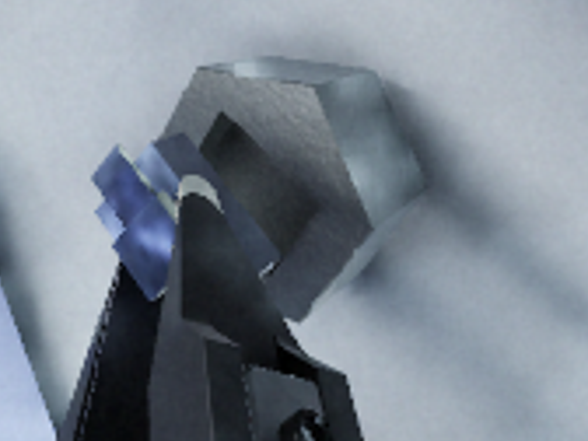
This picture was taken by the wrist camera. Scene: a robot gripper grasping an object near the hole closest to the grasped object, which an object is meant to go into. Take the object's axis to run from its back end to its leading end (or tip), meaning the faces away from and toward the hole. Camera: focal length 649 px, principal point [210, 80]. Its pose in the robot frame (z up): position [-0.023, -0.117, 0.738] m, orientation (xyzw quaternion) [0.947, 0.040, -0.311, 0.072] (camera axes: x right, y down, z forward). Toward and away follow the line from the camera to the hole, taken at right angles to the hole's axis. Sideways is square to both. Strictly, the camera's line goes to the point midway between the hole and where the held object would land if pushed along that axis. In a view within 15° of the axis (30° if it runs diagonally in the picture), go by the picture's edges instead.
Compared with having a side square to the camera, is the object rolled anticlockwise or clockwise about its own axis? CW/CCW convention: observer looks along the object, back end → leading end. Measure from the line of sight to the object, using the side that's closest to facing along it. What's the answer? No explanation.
Anticlockwise

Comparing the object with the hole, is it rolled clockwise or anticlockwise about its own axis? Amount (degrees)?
Clockwise, 9 deg

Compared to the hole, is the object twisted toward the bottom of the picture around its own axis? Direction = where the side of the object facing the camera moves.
Yes

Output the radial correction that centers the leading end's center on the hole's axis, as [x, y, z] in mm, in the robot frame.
[-2.9, 0.4, 0.0]

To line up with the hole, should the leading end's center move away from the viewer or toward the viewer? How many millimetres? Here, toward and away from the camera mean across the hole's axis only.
Away, 2.2 mm

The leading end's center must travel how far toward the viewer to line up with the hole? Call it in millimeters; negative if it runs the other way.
-2.2

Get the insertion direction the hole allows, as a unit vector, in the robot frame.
[0.00, 0.00, -1.00]

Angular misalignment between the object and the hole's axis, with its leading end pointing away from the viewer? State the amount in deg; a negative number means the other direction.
1

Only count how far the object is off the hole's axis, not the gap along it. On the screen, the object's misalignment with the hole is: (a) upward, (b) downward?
(b) downward
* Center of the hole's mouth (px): [245, 192]
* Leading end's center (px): [199, 225]
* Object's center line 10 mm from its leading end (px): [162, 244]
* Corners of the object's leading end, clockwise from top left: [184, 132], [282, 256], [215, 317], [129, 198]
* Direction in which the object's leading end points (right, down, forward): [0.57, -0.12, 0.81]
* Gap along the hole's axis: 18.3 mm
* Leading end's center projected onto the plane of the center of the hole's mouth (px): [257, 197]
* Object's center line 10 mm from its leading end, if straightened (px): [161, 243]
